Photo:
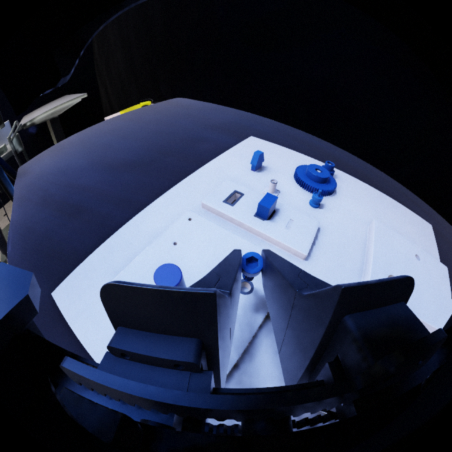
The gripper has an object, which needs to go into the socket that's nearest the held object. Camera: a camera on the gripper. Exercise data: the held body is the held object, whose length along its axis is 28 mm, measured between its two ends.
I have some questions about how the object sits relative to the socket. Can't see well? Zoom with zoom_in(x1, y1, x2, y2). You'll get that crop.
zoom_in(210, 220, 310, 320)
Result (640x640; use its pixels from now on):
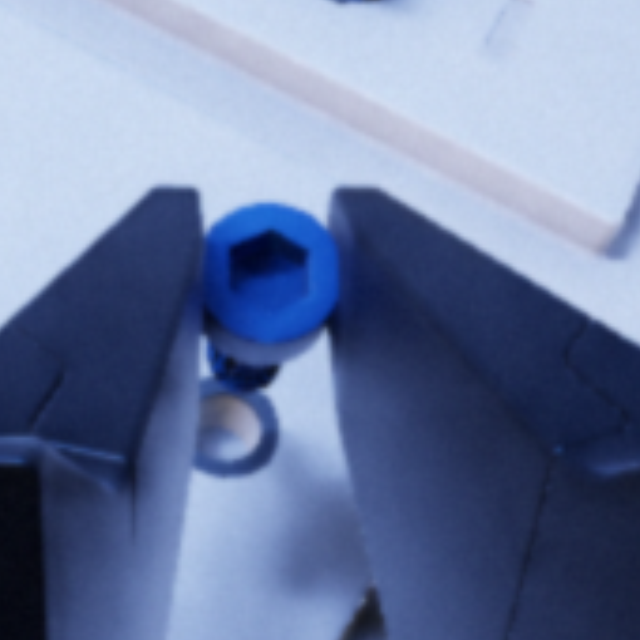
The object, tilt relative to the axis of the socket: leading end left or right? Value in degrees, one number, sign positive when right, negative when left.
0.1
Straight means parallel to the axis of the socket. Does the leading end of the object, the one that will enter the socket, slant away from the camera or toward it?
away
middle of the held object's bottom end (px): [244, 355]
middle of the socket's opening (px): [224, 426]
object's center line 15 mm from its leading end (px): [256, 315]
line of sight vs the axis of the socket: 25.0°
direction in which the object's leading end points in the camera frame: [0.03, 0.48, 0.88]
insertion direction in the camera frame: [-0.04, 0.66, 0.75]
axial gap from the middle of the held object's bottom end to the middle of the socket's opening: 18.2 mm
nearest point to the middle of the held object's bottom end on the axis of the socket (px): [246, 356]
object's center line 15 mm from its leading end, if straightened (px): [266, 283]
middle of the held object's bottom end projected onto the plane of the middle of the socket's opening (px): [222, 425]
